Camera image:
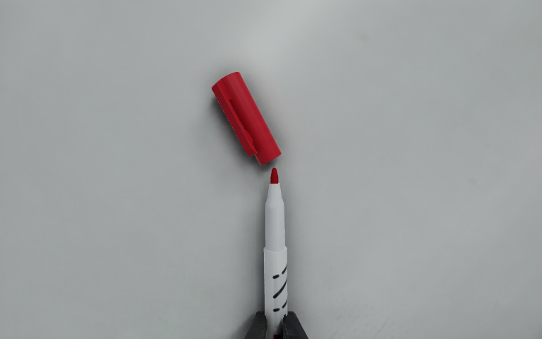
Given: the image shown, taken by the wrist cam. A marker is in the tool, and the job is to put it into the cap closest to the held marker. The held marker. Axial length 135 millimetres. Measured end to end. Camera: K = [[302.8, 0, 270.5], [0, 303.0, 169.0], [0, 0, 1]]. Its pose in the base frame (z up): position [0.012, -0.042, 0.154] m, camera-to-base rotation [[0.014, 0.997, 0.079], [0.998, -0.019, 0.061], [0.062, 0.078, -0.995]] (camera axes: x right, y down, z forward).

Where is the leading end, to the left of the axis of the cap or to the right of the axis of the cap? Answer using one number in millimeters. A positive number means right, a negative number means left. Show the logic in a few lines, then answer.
Leading end at (274,167), cap at (271,159)
Gap along the axis ≈ 3.2 mm
Pushed straight in, it lands at (270,161)
Its miss has a component of 1.3 px left
Scale that way ≈ 2.3 px/mm
Offset = 1.3 / 2.3 = 0.6 mm
Answer: -0.6
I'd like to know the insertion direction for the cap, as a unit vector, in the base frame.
[-0.88, -0.47, 0.01]
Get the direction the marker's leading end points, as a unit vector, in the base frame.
[-1.00, 0.00, 0.02]
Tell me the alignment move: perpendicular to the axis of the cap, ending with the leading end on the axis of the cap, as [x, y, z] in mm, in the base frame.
[-0.4, 0.7, -6.5]
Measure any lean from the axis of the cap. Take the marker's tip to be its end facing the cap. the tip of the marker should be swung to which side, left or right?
left
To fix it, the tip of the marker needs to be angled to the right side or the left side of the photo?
It needs to be angled to the left side.
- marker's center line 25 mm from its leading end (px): (275,225)
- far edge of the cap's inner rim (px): (270,158)
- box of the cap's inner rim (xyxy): [262, 154, 280, 164]
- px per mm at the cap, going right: 2.2
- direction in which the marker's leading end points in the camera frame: [-0.01, -0.99, -0.10]
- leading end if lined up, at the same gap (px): (274,165)
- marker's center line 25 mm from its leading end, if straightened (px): (301,217)
